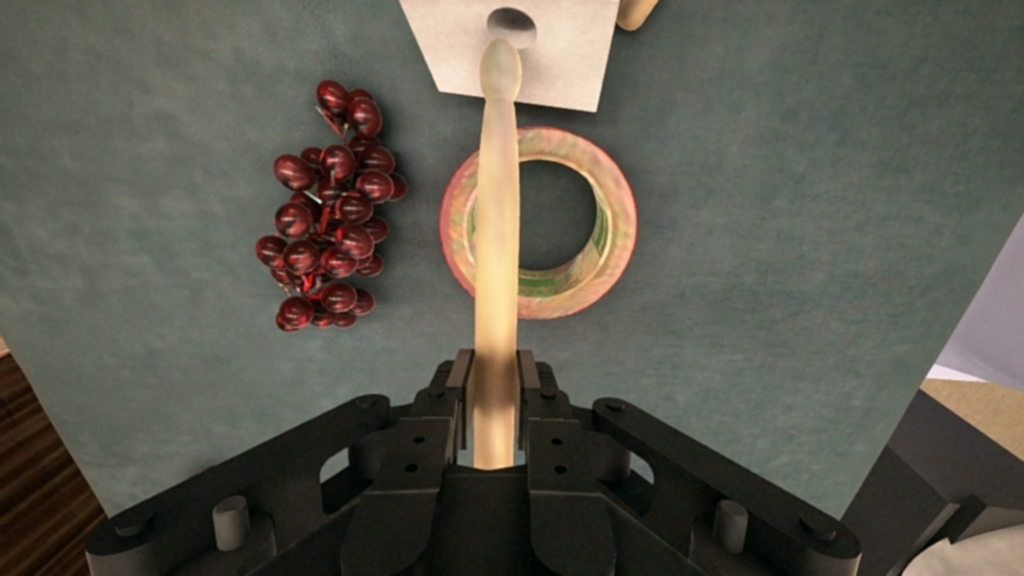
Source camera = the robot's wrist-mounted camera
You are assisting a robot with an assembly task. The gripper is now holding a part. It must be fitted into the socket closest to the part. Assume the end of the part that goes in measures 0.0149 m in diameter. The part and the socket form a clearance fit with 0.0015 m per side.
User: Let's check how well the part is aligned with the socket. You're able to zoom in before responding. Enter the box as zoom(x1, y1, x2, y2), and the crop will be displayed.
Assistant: zoom(330, 0, 590, 260)
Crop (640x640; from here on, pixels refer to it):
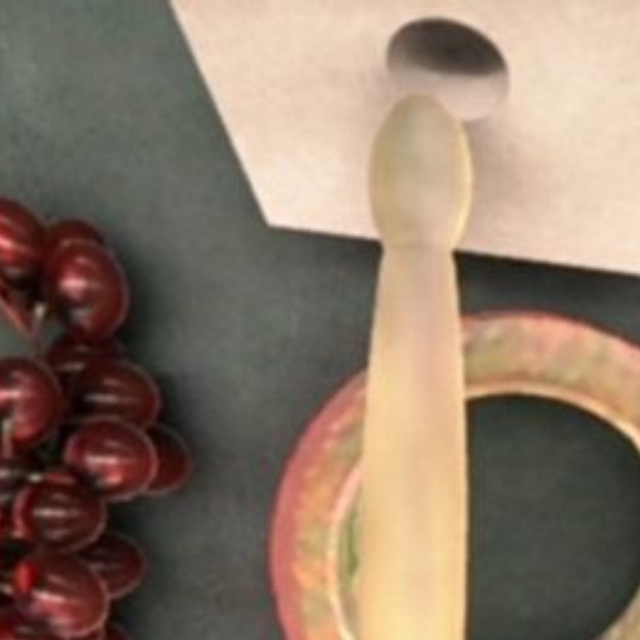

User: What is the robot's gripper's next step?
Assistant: Tilt the part's rear end 12.4° left and 14.1° closer to the camera, pivoting on its leading end. Move the part 3.0 mm right. Then slide it straight in.

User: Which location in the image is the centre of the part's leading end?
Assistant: (420, 94)

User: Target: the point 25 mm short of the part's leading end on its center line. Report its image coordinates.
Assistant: (417, 282)

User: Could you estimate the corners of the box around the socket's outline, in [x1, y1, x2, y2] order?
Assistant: [385, 17, 510, 120]

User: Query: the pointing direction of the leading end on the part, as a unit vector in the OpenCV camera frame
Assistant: [0.02, -0.99, -0.17]

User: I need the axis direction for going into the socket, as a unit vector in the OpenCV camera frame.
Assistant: [0.20, -0.97, 0.11]

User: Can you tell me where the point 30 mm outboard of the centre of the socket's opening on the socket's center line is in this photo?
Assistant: (404, 266)

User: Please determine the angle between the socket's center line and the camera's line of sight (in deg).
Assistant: 50.5

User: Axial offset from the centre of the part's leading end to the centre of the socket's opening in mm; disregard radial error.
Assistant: 4.6 mm

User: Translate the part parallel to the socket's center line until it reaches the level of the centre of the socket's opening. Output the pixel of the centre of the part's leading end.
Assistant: (427, 65)

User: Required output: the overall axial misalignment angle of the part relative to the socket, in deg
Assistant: 18.7
